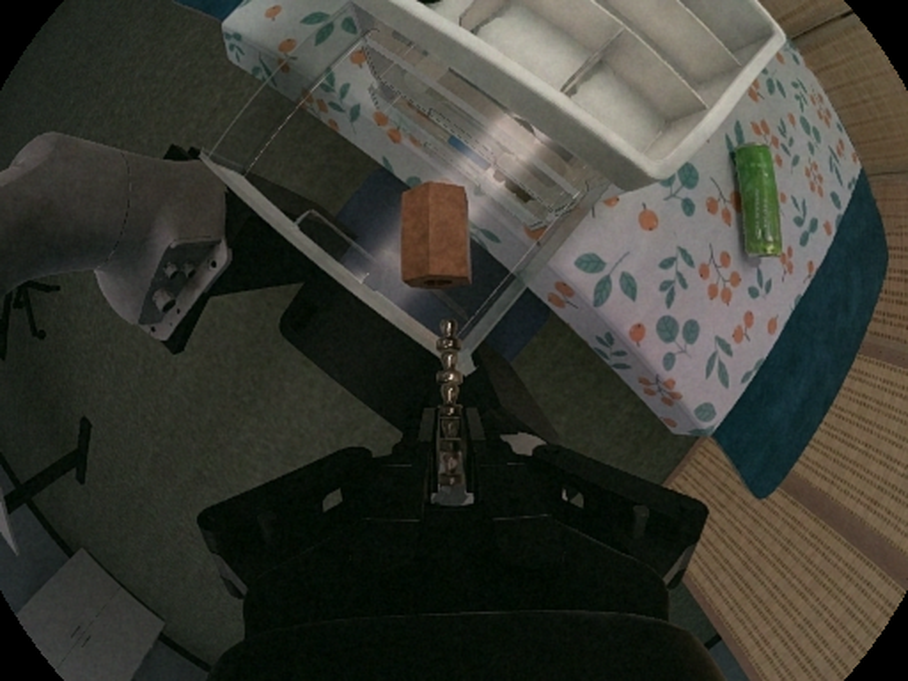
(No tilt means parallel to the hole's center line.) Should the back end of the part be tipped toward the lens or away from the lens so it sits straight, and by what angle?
Away from the lens, 13°
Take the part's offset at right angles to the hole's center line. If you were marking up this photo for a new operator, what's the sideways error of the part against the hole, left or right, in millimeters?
Right, 5 mm
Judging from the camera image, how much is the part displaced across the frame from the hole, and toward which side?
5 mm toward the right
